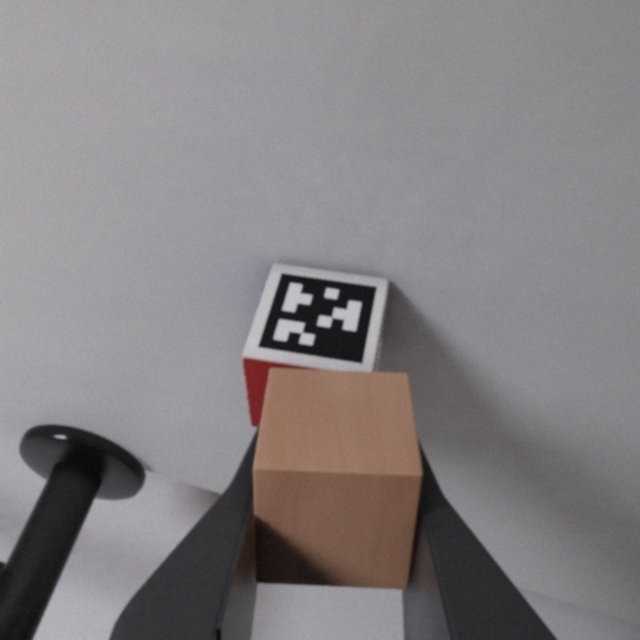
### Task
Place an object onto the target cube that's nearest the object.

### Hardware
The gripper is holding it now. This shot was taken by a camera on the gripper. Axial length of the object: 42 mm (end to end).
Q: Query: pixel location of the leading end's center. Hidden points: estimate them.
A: (336, 424)
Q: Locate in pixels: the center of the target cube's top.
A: (306, 404)
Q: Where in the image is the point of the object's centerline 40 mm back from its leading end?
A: (334, 526)
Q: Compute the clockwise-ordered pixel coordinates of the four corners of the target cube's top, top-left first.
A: (239, 355), (372, 376), (364, 447), (249, 427)
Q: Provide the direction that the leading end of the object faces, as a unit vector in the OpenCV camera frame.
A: [0.03, -0.49, 0.87]
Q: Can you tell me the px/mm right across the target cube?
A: 3.1
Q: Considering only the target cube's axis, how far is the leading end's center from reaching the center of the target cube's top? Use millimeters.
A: 13.3 mm
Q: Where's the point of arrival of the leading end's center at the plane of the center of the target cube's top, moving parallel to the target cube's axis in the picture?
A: (343, 387)
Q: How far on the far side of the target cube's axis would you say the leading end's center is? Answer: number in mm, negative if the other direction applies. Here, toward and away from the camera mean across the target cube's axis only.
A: -13.7
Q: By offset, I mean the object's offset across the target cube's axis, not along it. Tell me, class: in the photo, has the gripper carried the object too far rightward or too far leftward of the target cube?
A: It has carried it too far rightward.
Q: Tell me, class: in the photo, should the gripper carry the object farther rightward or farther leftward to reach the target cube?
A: It should carry it farther leftward.
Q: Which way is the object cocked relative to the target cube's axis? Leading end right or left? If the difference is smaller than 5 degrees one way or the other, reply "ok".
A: Left
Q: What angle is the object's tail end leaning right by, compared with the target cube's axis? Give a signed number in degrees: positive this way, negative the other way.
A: 6
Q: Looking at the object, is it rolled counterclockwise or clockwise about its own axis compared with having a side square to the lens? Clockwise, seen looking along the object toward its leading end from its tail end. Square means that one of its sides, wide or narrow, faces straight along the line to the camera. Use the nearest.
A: Clockwise
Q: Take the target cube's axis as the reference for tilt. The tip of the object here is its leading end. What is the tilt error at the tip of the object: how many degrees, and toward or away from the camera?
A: 21° away from the camera
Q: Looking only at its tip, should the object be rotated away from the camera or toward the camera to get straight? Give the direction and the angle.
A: Toward the camera, 21°
